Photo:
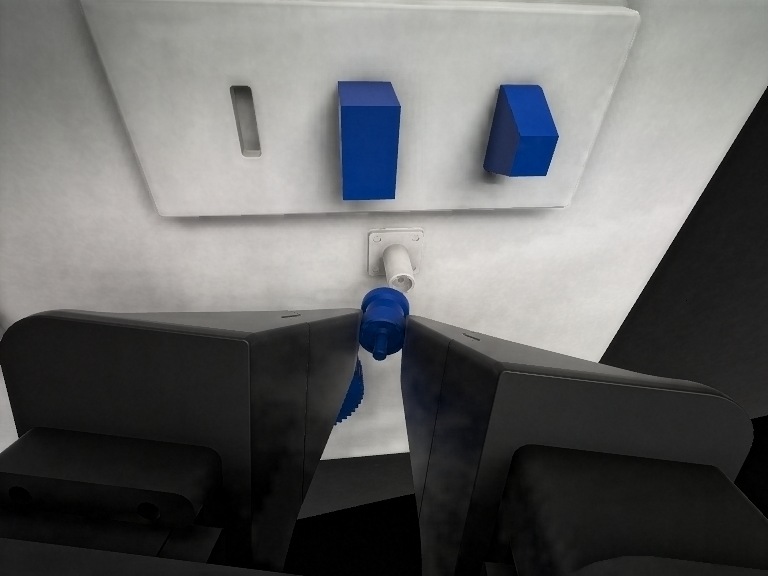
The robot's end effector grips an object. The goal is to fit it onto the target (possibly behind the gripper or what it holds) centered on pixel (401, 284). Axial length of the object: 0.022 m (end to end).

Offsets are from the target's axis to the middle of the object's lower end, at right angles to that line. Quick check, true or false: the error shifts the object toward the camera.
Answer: False
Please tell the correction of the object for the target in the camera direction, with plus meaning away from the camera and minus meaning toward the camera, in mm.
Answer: -2.6 mm
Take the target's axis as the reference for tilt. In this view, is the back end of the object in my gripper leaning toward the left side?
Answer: Yes
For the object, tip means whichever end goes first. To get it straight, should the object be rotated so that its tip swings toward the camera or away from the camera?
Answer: Toward the camera
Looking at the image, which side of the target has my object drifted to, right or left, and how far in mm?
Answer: Left, 6.0 mm
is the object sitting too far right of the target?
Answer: no
